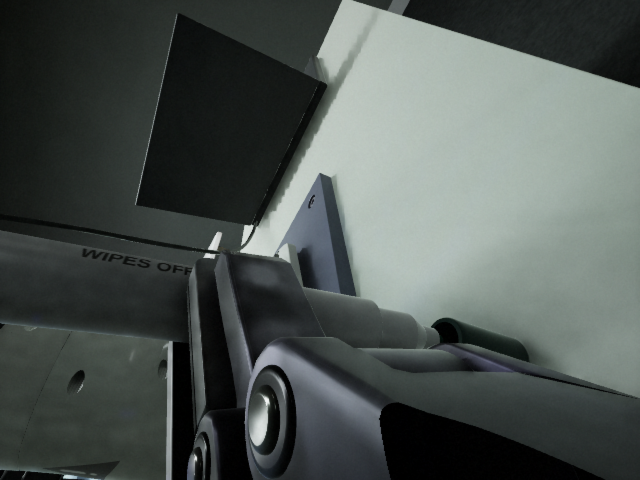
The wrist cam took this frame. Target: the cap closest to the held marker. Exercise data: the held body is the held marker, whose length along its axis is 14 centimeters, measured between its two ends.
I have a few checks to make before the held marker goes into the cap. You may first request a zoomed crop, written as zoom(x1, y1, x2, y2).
zoom(380, 280, 540, 440)
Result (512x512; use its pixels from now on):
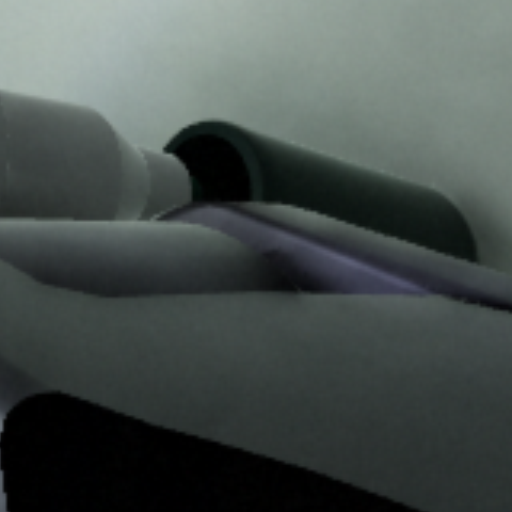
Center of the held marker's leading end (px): [195, 194]
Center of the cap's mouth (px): [201, 198]
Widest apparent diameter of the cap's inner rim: 130 px
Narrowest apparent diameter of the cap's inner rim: 94 px
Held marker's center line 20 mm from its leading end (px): [38, 170]
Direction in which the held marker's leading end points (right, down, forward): [0.89, 0.23, 0.40]
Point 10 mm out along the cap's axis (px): [129, 178]
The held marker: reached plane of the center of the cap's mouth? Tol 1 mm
No
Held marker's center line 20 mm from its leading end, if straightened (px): [34, 150]
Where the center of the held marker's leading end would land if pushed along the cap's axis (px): [244, 207]
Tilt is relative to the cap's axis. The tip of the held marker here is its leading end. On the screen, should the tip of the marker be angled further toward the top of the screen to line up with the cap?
No
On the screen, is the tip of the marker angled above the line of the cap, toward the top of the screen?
Yes
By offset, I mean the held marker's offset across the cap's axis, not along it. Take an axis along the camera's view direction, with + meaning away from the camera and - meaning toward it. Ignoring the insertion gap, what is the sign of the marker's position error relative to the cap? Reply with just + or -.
-
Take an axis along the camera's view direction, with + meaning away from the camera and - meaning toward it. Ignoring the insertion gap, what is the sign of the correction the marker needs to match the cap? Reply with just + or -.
+
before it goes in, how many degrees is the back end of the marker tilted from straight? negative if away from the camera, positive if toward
+3°
